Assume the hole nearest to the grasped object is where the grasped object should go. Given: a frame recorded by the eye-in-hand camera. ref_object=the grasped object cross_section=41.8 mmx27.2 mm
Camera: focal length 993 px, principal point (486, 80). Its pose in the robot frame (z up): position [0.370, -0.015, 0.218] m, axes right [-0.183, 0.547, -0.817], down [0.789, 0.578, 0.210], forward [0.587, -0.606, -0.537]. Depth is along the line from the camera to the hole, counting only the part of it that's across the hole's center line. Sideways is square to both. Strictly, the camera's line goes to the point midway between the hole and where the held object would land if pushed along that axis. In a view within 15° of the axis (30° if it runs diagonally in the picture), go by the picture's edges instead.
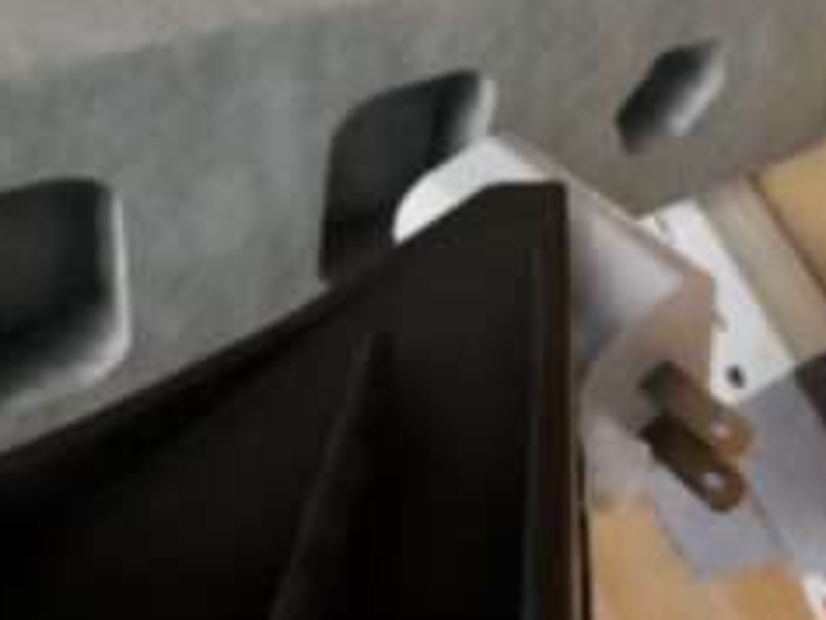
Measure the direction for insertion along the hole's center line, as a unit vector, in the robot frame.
[0.00, -1.00, 0.00]
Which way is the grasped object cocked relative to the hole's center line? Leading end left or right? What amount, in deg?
9 deg left
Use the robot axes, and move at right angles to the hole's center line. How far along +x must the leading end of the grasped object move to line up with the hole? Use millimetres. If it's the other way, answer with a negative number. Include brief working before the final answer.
Move right ≈ -2.2 mm, along [-0.56, 0.00, -0.83]
Move farther from the camera ≈ -3.1 mm, along [0.83, 0.00, -0.56]
x: -2.2 × -0.56 + -3.1 × 0.83 = -1.3 mm
=> -1.3
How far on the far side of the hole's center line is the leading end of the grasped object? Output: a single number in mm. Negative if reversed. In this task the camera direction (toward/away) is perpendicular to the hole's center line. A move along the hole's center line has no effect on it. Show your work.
Leading end at (469, 245), hole at (405, 184)
Gap along the axis ≈ 16.1 mm
Pushed straight in, it lands at (421, 184)
Its miss has a component of 10.2 px farther from the camera
Scale that way ≈ 3.25 px/mm
Offset = 10.2 / 3.25 = 3.1 mm
=> +3.1
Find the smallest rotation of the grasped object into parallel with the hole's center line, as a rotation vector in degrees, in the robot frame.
[5, 0, -9]
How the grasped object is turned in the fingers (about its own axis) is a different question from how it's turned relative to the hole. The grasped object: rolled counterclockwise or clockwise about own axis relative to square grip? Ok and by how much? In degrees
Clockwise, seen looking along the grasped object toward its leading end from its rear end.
1 deg clockwise
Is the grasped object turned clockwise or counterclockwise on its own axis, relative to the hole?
counterclockwise
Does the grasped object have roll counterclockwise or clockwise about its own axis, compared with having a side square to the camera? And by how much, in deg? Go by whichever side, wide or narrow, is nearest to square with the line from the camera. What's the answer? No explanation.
26 deg clockwise
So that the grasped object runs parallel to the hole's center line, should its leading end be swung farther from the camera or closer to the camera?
closer
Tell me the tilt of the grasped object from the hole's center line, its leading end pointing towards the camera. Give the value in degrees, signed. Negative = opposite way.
-4
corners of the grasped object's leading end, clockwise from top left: (386, 199), (520, 114), (536, 282), (422, 366)
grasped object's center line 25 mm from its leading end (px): (571, 332)
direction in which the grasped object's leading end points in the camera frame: [-0.64, -0.43, 0.64]
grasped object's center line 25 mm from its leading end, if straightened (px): (556, 354)
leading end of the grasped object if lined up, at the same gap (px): (453, 246)
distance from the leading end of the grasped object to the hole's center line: 3.8 mm
